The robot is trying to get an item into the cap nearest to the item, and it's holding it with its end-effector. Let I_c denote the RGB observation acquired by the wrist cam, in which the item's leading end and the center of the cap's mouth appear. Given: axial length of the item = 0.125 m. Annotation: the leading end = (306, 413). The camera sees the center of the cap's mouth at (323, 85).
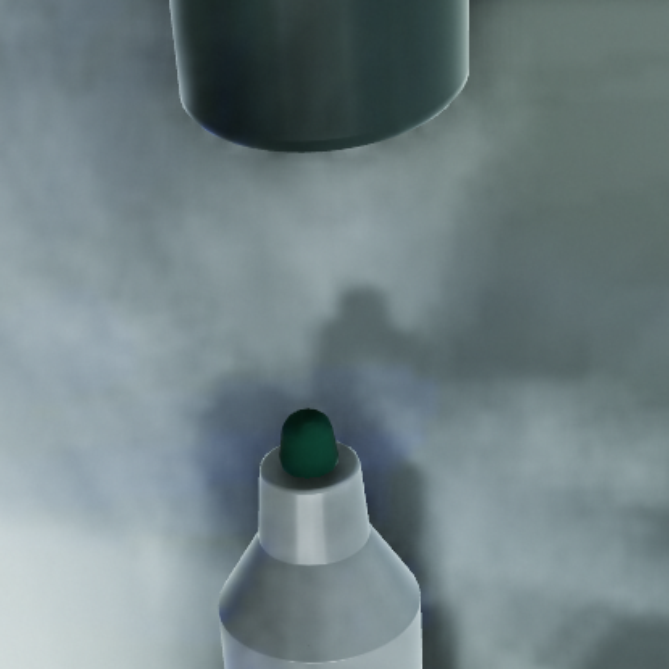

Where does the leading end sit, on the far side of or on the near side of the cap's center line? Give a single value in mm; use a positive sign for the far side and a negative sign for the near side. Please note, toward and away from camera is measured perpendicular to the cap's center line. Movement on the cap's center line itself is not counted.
0
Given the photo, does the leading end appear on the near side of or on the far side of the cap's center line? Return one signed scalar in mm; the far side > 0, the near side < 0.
0
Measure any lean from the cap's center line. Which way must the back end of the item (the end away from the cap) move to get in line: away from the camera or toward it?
Away from the camera
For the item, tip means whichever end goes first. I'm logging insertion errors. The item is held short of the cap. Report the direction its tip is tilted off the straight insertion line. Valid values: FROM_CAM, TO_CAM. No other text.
FROM_CAM
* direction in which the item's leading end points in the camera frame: [-0.13, -0.78, -0.61]
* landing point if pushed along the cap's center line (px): (283, 88)
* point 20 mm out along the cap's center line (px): (338, 363)
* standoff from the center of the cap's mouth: 24 mm
